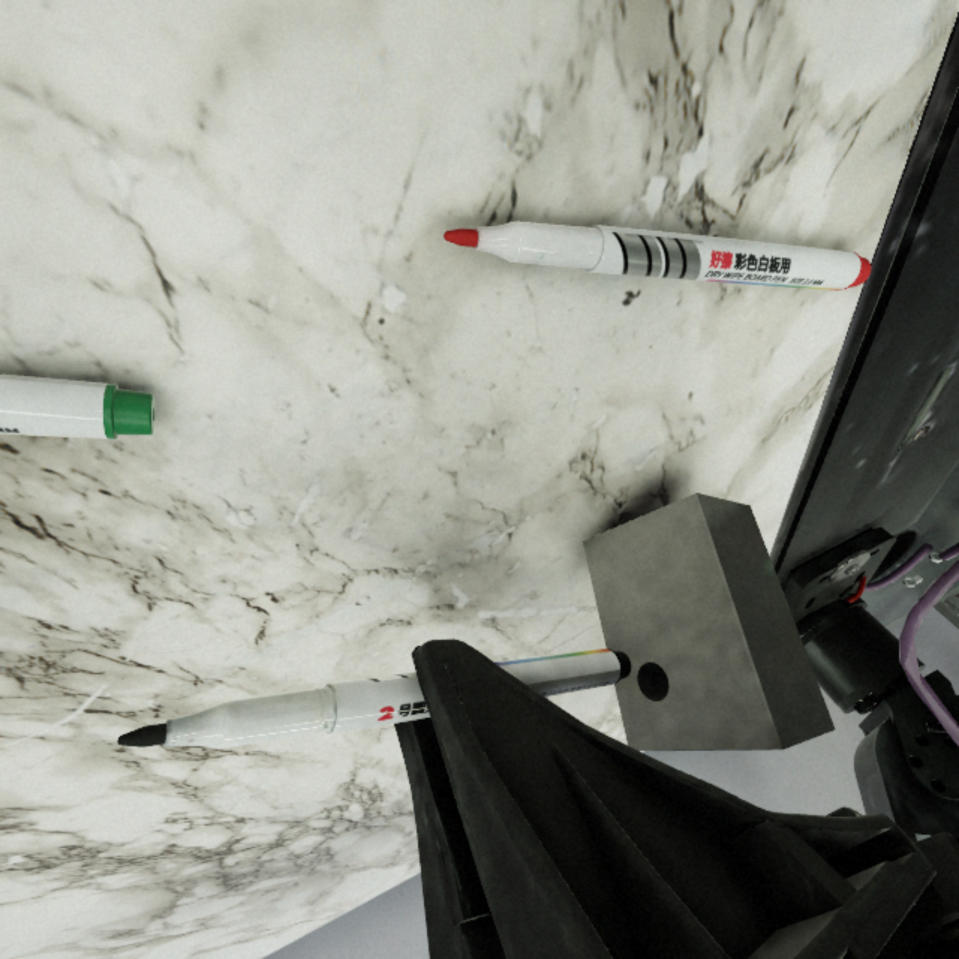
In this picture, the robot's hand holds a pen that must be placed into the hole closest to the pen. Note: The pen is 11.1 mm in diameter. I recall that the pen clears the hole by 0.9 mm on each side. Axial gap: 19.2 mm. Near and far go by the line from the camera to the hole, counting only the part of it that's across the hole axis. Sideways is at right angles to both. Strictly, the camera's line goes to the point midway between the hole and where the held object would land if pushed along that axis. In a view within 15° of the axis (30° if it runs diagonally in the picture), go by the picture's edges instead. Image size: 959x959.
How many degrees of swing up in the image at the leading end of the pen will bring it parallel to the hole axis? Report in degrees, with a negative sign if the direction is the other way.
-1

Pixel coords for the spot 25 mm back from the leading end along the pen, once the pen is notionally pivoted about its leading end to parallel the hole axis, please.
(568, 670)

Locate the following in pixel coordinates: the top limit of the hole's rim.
(648, 662)

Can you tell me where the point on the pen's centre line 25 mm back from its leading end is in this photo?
(569, 672)

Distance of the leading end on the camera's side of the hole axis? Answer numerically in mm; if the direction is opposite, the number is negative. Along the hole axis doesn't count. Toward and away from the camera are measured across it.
3.2

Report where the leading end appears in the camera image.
(621, 664)

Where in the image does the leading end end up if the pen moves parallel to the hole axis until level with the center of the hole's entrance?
(655, 660)

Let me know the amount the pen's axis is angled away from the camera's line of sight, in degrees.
38

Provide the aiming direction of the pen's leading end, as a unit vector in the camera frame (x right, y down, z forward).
[0.80, 0.13, 0.59]

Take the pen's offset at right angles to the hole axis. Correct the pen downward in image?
Yes

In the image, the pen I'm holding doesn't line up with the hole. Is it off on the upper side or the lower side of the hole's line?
upper

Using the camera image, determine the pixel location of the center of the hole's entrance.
(652, 681)
